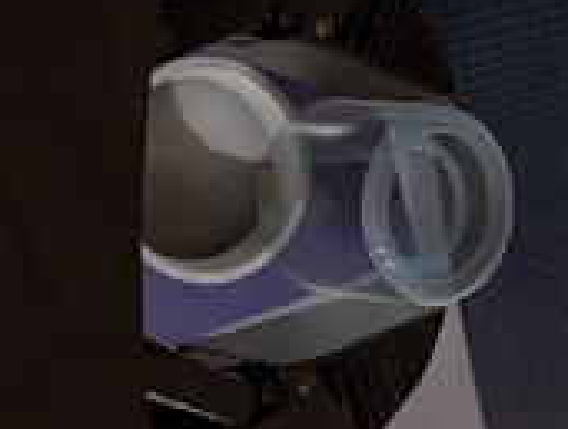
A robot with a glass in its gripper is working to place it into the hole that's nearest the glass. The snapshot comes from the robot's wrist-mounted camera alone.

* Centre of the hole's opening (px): (209, 170)
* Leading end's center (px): (339, 196)
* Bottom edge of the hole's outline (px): (202, 272)
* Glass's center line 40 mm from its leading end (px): (438, 206)
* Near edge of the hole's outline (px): (114, 158)
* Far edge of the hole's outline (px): (299, 180)
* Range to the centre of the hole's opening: 20.9 cm
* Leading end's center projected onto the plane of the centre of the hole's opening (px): (326, 195)

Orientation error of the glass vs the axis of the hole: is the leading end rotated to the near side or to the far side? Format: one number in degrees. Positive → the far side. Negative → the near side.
-13

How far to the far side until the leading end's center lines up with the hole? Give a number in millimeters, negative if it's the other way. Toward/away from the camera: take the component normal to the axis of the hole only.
-33.6

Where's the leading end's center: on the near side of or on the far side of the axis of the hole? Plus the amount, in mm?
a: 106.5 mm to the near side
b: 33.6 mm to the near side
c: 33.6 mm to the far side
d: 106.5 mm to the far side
c
